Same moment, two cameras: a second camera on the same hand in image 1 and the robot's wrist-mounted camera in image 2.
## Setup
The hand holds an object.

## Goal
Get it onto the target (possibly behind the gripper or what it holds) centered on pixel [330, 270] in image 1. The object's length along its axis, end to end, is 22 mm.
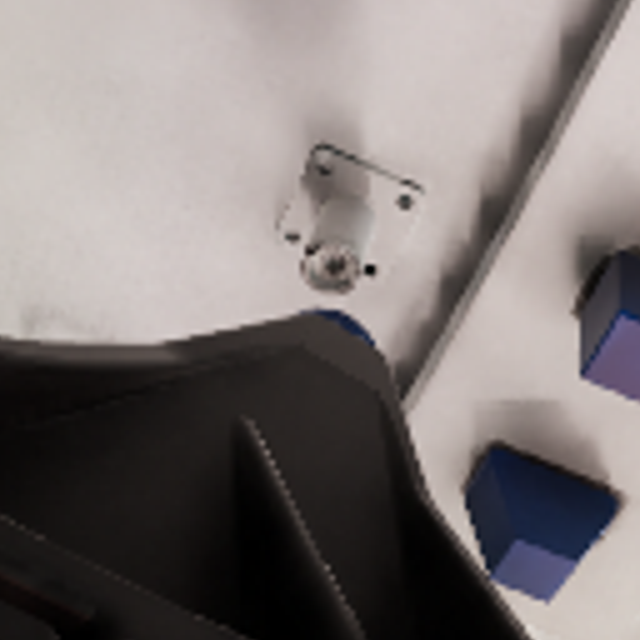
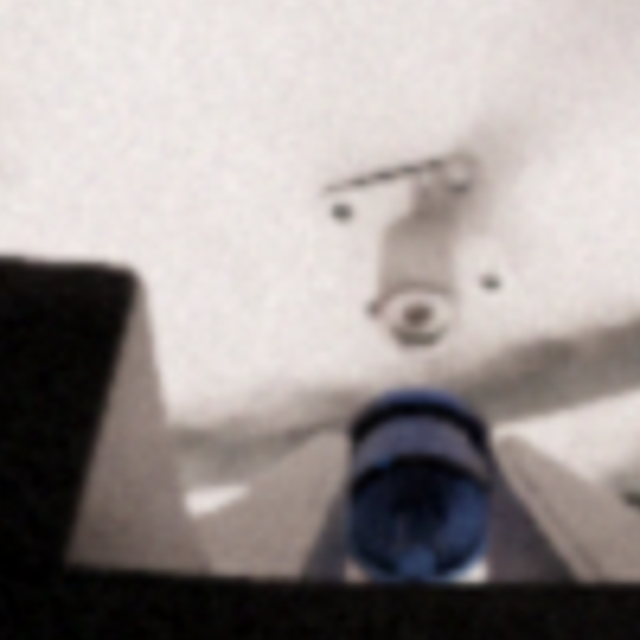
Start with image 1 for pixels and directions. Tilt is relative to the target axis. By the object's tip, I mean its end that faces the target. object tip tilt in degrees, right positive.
11
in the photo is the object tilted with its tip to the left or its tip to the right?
right
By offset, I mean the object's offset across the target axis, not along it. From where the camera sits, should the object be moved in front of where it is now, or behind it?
in front
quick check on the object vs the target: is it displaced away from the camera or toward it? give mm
away from the camera, 2 mm
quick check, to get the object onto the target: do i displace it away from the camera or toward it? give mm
toward the camera, 2 mm
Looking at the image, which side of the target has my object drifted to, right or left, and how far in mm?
Right, 3 mm
